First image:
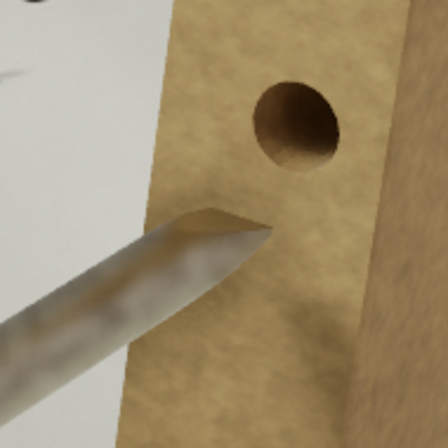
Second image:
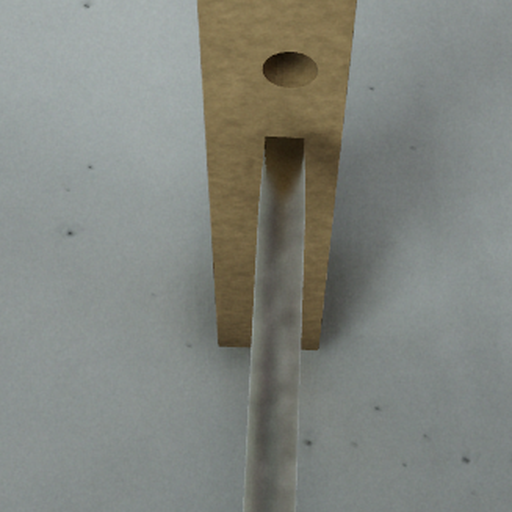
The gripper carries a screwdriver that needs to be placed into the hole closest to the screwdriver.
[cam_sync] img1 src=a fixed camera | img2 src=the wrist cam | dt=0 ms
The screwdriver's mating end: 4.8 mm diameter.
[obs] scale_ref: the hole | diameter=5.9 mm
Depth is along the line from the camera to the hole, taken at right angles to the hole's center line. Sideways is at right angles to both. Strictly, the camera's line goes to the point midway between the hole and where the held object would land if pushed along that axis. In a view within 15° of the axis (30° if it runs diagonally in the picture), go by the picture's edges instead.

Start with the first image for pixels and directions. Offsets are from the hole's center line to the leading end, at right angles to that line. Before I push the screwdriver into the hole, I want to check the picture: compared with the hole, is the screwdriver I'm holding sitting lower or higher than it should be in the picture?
lower

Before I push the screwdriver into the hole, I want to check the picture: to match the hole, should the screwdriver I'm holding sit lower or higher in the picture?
higher

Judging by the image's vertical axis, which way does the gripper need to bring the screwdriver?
Up

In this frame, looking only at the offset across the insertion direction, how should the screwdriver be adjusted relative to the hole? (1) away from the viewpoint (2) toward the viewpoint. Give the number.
2
